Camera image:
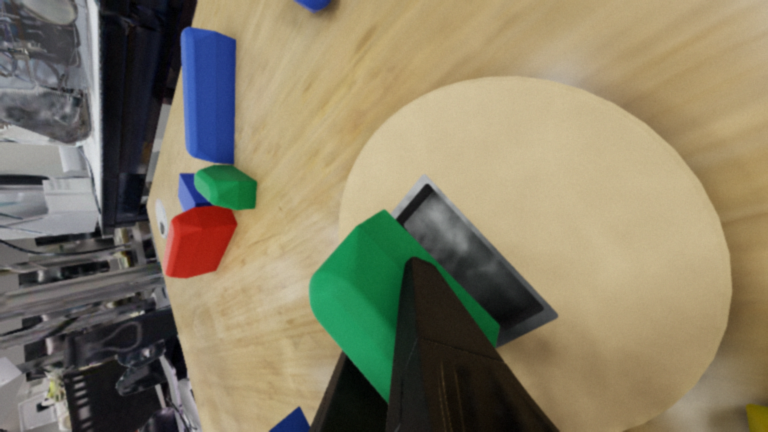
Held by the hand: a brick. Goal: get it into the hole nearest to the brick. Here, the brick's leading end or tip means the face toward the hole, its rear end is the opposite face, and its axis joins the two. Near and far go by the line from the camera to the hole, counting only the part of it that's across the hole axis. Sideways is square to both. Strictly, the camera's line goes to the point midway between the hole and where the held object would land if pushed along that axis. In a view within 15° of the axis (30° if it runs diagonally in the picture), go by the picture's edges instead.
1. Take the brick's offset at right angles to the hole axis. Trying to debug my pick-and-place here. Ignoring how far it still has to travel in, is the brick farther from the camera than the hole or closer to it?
Farther
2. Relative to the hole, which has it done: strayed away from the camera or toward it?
away
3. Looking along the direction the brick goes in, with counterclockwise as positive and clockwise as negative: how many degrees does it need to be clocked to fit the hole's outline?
2.0°
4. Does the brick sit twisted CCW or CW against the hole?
It sits twisted 2.0° CW.
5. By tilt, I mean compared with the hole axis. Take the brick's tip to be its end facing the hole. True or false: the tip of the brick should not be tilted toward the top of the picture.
True
